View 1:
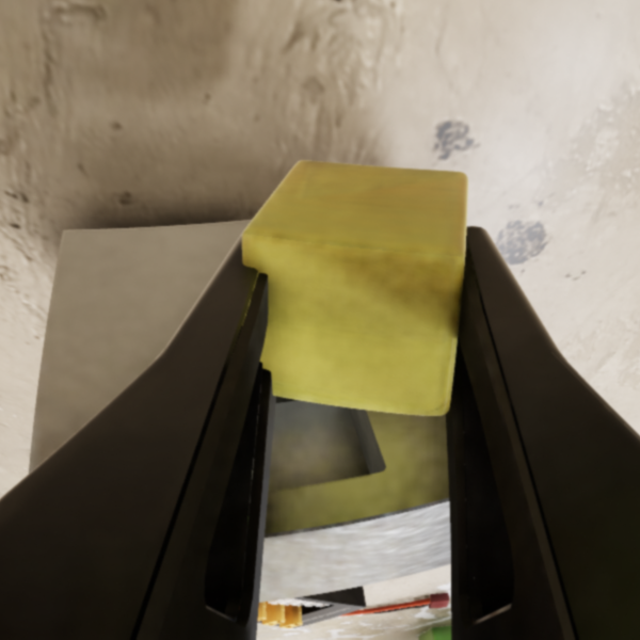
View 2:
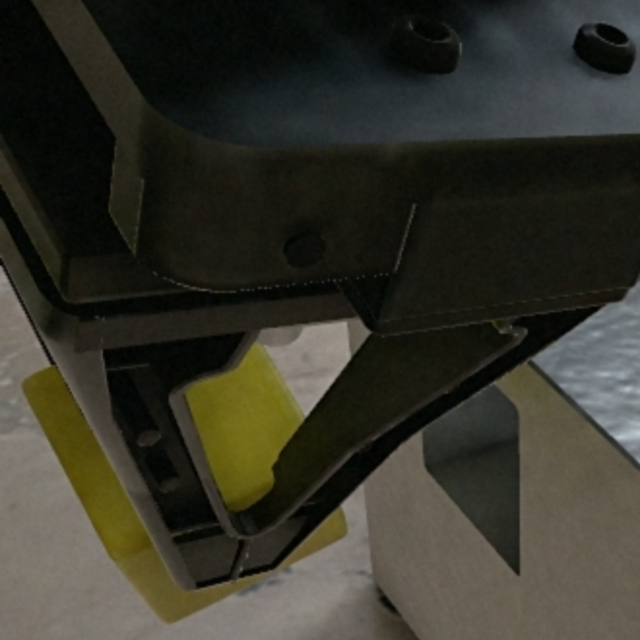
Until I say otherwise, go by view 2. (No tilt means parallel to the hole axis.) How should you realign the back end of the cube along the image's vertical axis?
Tilt it up

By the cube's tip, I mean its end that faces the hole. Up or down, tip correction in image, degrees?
Down 8.3°

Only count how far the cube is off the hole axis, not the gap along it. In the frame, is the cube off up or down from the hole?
up

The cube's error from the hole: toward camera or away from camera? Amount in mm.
Away from camera, 10.0 mm.

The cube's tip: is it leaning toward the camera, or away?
toward

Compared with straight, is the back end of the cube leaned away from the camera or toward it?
Away from the camera
